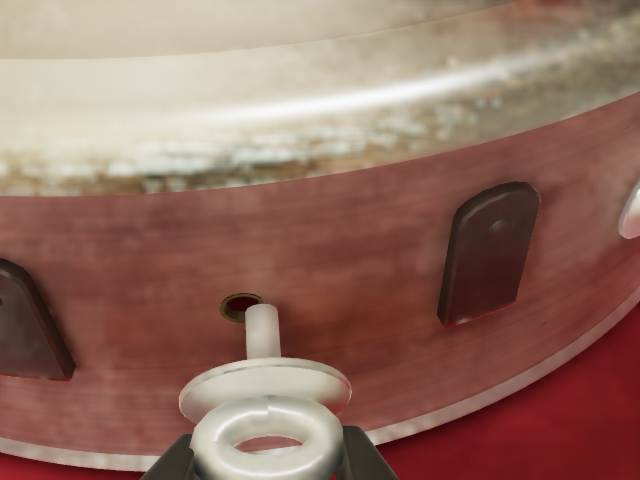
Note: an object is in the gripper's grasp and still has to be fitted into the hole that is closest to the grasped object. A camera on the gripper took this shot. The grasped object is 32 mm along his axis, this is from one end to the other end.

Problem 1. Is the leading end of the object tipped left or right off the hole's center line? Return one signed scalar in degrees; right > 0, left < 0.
1
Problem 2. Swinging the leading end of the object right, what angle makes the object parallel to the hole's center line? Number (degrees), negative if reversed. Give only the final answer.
-1
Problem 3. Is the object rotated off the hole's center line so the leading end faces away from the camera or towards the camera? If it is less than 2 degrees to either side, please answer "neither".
towards
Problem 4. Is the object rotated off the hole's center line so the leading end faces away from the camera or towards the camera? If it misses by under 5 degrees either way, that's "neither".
towards
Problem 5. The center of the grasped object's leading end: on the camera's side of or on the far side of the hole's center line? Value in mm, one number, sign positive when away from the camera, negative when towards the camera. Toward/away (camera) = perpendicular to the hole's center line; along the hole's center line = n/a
0.4
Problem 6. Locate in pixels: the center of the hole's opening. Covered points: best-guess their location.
[243, 309]
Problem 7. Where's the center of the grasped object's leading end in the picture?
[261, 311]
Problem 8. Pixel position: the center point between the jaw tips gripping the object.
[269, 459]
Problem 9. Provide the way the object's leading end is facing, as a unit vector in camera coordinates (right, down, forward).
[-0.10, -0.81, 0.58]
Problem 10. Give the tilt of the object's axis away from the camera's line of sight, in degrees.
60 degrees
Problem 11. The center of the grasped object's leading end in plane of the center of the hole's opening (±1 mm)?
yes
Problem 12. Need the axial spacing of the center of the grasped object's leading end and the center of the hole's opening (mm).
0.6 mm
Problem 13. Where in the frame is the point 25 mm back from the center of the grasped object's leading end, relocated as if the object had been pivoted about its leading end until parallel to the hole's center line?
[271, 446]
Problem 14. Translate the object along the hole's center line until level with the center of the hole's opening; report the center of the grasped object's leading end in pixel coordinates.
[261, 309]
